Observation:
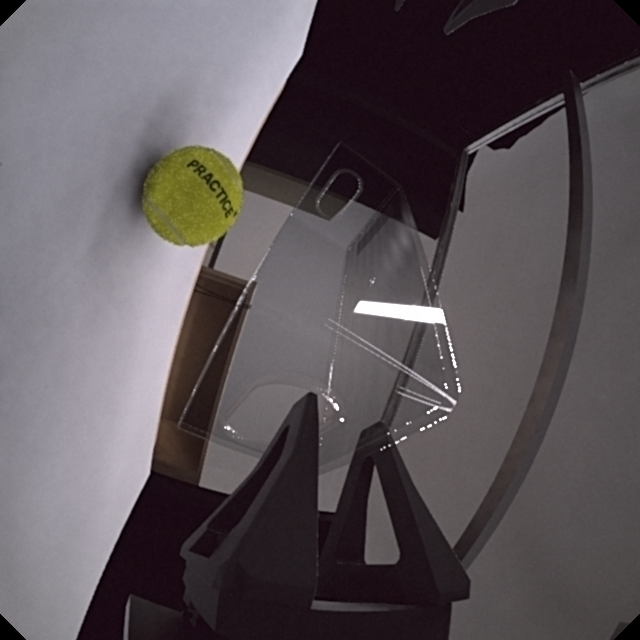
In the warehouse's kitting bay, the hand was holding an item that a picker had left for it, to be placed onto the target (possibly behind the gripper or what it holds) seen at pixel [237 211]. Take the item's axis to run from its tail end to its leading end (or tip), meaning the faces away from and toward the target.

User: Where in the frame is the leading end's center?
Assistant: (283, 226)

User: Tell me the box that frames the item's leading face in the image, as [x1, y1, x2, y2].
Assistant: [174, 140, 340, 431]

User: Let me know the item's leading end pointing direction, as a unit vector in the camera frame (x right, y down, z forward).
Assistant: [-0.84, -0.48, -0.26]

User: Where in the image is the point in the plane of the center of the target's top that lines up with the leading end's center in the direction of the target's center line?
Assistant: (238, 211)

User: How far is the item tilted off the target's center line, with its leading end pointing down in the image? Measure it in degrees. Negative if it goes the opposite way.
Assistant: -11

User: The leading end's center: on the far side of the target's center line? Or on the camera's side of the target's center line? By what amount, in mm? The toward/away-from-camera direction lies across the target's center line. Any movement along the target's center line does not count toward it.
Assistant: Can't tell exactly from this view: somewhere between 6 mm to the camera's side and 12 mm to the far side. A closer look or another angle would help.

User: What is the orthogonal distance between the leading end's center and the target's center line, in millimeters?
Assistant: 2 mm
